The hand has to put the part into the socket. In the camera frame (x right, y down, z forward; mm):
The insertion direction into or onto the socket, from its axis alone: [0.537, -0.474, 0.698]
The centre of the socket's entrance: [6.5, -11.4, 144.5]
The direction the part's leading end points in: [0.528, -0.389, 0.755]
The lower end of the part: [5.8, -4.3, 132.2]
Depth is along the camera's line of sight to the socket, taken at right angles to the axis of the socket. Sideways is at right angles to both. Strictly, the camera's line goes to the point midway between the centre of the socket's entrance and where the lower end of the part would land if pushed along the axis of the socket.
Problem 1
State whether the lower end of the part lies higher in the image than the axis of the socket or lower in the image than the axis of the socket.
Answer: lower
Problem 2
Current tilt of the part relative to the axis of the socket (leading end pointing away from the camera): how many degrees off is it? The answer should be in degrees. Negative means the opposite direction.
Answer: +5
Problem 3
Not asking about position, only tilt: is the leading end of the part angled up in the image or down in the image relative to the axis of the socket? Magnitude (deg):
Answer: down, 3°
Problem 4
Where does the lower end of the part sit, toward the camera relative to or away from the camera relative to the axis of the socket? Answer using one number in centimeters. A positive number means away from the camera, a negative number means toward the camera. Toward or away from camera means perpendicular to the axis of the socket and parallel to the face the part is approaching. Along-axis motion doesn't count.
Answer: -0.53
